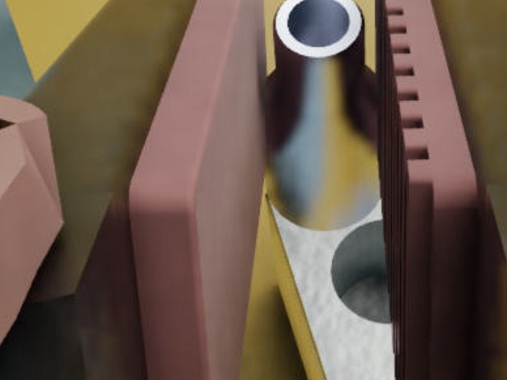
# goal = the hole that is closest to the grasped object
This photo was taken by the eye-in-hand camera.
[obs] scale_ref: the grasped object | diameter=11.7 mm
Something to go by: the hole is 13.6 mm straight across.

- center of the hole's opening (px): x=389, y=270
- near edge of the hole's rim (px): x=390, y=324
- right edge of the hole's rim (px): x=448, y=270
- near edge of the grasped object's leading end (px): x=324, y=233
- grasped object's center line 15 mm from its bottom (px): x=321, y=93
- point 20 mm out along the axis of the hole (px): x=393, y=182
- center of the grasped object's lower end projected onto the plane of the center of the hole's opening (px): x=330, y=284
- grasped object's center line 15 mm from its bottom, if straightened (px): x=320, y=92
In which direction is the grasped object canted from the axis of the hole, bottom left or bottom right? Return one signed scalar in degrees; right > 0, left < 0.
0
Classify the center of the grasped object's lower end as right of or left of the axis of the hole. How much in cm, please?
0.7 cm left
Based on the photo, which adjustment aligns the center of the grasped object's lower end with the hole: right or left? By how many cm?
0.7 cm right
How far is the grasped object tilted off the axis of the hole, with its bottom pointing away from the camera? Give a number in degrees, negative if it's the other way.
1
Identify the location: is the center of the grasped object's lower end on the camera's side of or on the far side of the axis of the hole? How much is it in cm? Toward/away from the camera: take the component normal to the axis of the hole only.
0.2 cm to the camera's side
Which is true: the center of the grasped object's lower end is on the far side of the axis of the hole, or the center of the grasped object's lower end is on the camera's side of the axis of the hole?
camera's side
